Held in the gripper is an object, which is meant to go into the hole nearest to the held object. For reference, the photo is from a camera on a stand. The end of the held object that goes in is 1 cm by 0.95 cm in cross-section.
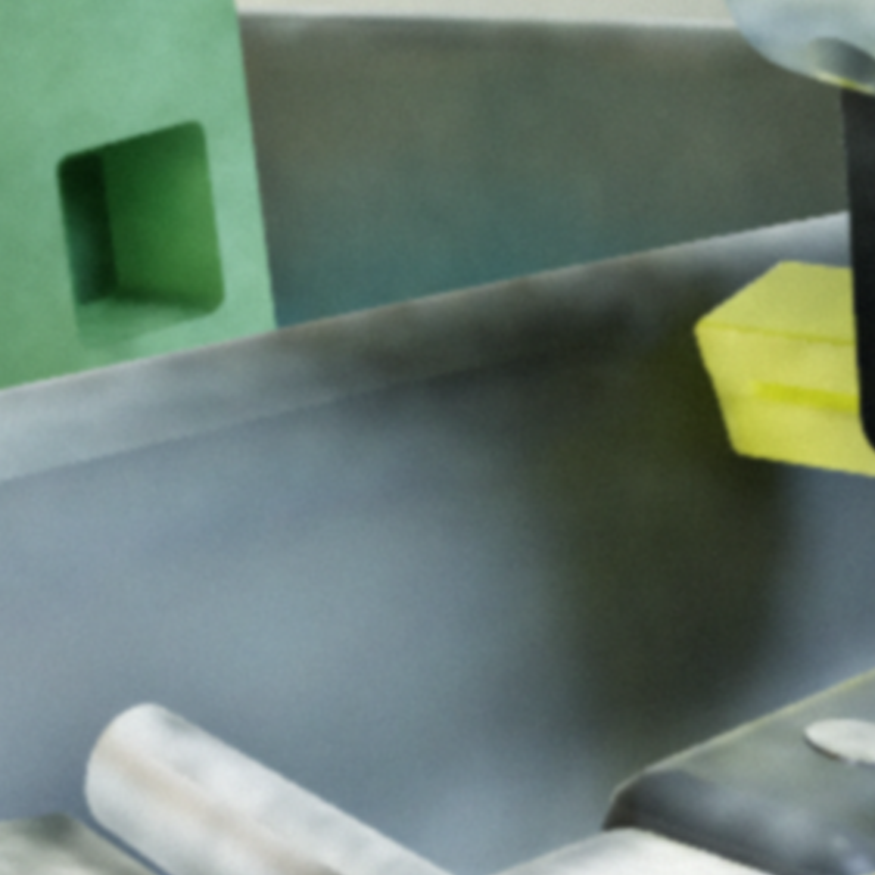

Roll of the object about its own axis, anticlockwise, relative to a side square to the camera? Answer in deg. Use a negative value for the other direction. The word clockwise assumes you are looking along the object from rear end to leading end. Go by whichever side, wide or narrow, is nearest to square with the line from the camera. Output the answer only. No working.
+34
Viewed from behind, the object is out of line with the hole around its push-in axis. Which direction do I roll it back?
Clockwise
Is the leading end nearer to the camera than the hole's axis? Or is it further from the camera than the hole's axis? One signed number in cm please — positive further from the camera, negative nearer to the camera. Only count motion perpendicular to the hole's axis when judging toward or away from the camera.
+0.04
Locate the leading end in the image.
(755, 357)
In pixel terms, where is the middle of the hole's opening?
(142, 234)
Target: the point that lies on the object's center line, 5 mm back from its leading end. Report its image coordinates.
(811, 365)
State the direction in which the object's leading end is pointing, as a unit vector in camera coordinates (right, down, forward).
[-0.67, -0.07, 0.74]
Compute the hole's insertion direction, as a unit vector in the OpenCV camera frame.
[-0.68, -0.06, 0.73]
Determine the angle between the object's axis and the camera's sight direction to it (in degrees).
47 degrees
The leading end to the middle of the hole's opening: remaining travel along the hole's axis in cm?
6.29 cm
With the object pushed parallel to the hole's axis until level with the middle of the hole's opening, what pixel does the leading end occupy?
(141, 277)
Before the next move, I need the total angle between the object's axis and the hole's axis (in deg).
1 degree
